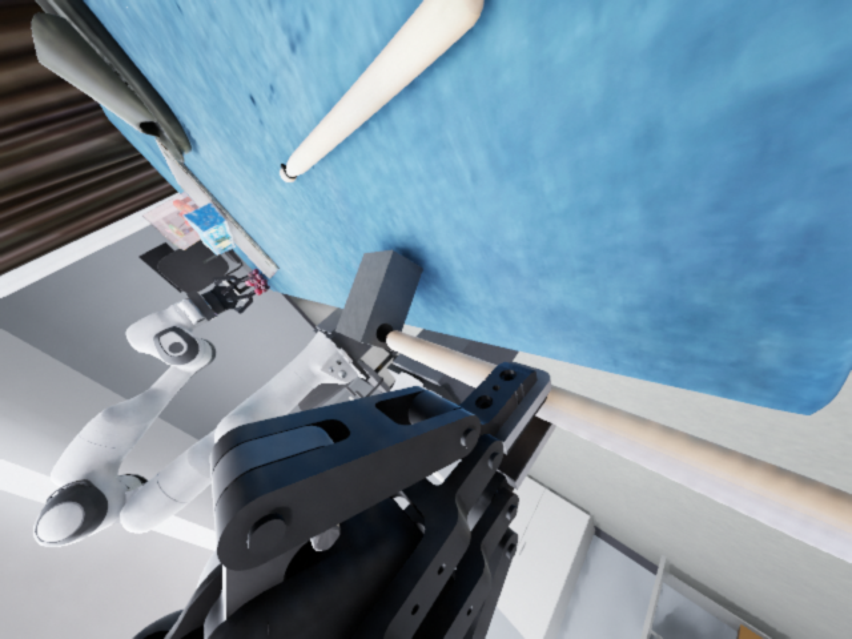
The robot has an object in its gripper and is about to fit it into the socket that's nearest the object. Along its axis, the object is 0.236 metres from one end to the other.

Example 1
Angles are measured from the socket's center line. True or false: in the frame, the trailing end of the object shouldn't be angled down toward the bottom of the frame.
True

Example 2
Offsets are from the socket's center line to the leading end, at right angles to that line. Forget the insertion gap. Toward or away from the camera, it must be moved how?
Toward the camera

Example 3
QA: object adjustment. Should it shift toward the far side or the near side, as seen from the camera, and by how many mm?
Near side, 4.6 mm

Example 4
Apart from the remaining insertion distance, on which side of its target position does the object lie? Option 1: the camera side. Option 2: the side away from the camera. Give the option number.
2

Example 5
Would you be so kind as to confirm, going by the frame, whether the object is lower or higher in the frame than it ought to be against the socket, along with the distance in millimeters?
Lower, 2.3 mm
